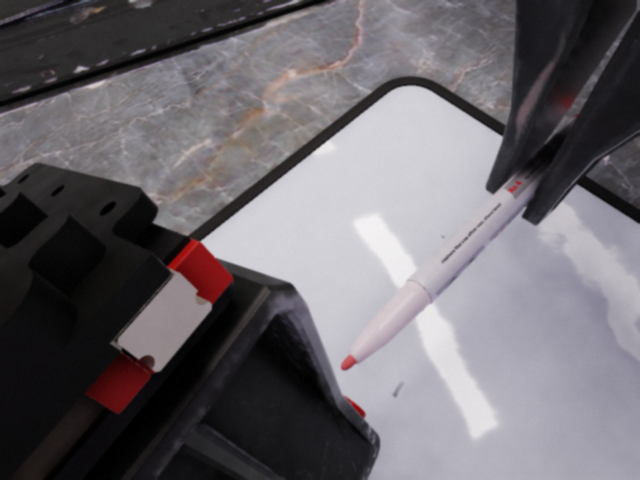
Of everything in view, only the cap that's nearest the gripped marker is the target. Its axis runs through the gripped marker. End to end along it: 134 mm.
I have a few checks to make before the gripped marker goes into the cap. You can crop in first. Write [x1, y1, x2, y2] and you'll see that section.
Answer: [230, 260, 430, 460]
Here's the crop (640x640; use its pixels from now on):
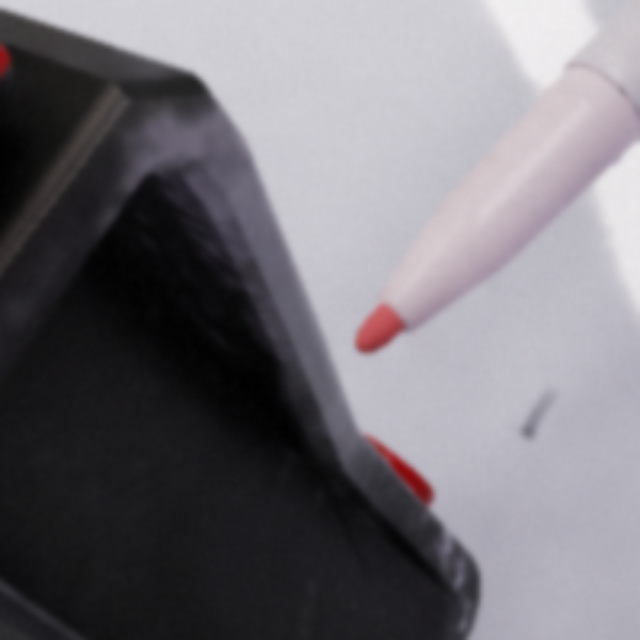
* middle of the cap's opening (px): [385, 458]
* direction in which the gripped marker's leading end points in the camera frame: [-0.71, 0.61, -0.35]
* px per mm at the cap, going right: 12.0
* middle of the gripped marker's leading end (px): [358, 350]
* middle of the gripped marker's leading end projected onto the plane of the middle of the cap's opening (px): [322, 402]
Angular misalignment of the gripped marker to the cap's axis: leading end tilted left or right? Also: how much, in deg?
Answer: 9.7° left
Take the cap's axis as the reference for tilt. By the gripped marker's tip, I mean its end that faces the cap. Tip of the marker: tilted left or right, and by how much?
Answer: Left by 9.7°
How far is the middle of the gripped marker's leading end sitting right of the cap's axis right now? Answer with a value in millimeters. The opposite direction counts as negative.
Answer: -7.0
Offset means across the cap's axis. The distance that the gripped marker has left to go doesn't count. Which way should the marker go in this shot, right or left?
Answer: It should go right.
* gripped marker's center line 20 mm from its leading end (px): [512, 194]
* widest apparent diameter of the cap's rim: 106 px
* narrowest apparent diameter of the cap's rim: 16 px
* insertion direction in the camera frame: [-0.58, 0.72, -0.37]
